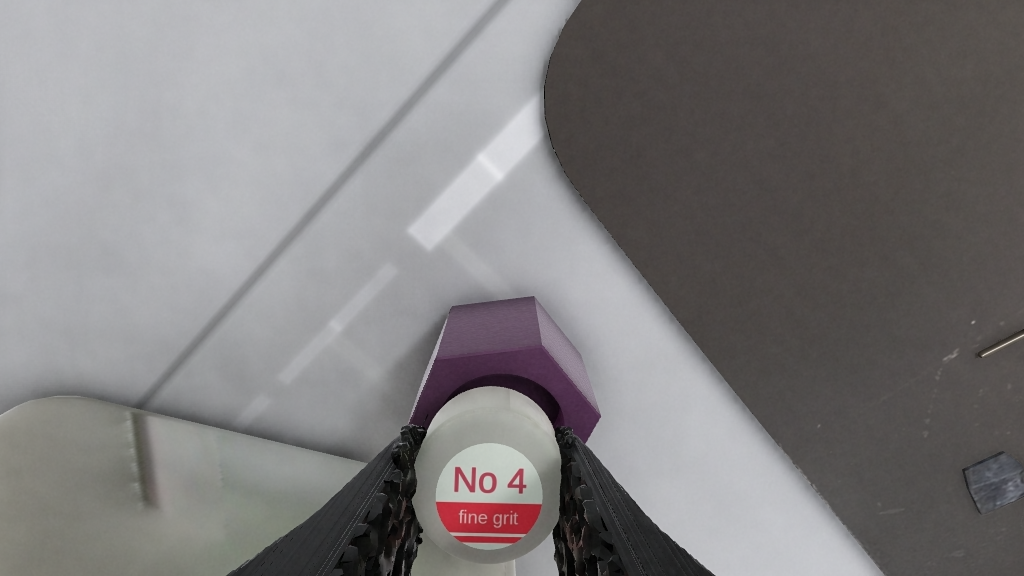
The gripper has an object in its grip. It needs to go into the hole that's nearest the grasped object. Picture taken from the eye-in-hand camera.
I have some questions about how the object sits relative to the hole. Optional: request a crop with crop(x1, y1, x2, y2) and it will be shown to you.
crop(320, 256, 640, 576)
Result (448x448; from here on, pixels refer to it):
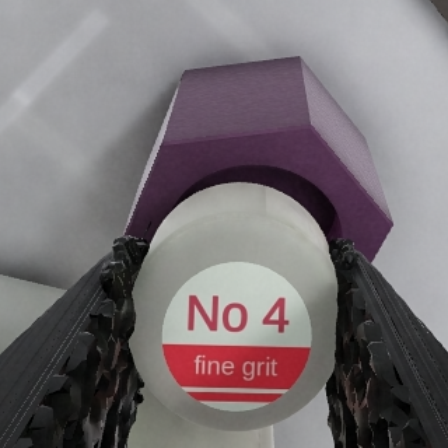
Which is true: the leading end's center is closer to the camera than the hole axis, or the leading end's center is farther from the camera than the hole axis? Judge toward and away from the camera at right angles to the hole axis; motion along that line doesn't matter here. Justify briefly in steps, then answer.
Leading end at (239, 275), hole at (253, 242)
Gap along the axis ≈ 12.1 mm
Pushed straight in, it lands at (241, 229)
Its miss has a component of 12.9 px closer to the camera
Scale that way ≈ 4.64 px/mm
Offset = 12.9 / 4.64 = 2.8 mm
So: Closer
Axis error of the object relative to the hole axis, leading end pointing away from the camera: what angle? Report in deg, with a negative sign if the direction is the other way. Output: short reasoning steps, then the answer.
Leading end at (239, 275)
10 mm back along its center line: (237, 301)
If it were straight, that would be at (237, 322)
The difference has a component of 18.1 px closer to the camera
At about 5.46 px/mm, that's 18.1 / 5.46 = 3.3 mm
Its back end leans asin(3.3 / 10) = 19° that way, so its leading end points farther from the camera
So: 19
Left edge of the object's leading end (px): (145, 273)
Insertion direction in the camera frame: [-0.01, -0.34, 0.94]
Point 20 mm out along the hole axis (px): (252, 327)
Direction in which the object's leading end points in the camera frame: [-0.02, -0.01, 1.00]
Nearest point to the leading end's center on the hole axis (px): (252, 290)
